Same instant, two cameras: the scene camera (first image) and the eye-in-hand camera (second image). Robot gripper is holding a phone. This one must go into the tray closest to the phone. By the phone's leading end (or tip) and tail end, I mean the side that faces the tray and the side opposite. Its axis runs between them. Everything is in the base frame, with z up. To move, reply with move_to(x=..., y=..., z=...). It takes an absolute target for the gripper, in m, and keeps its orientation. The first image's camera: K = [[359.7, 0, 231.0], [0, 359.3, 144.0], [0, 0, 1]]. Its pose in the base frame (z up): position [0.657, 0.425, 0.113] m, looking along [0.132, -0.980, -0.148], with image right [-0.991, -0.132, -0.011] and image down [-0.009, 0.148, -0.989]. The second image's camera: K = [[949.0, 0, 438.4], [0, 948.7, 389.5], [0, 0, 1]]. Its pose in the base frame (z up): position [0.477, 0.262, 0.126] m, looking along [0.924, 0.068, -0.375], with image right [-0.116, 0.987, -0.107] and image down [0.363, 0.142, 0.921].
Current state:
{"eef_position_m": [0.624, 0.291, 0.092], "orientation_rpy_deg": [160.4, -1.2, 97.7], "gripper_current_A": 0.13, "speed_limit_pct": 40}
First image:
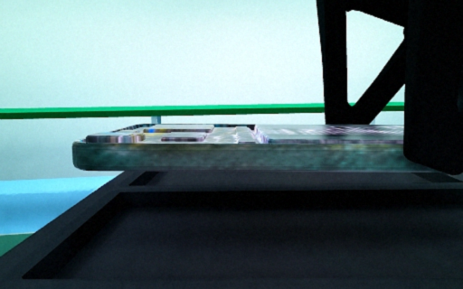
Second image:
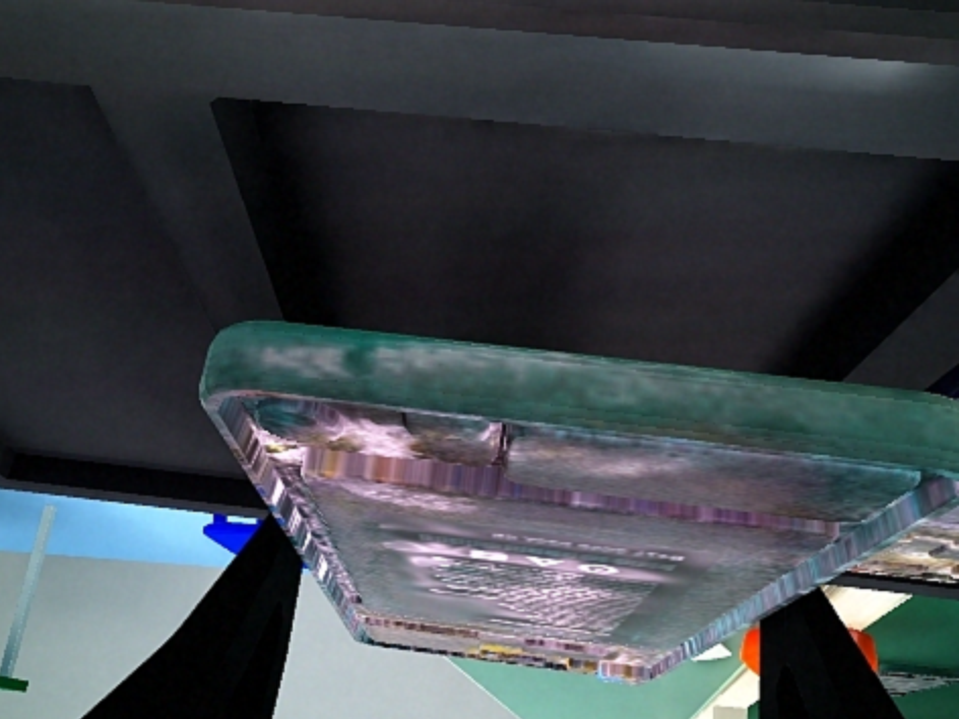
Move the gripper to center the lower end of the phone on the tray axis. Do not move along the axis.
move_to(x=0.630, y=0.292, z=0.092)
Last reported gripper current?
0.13 A
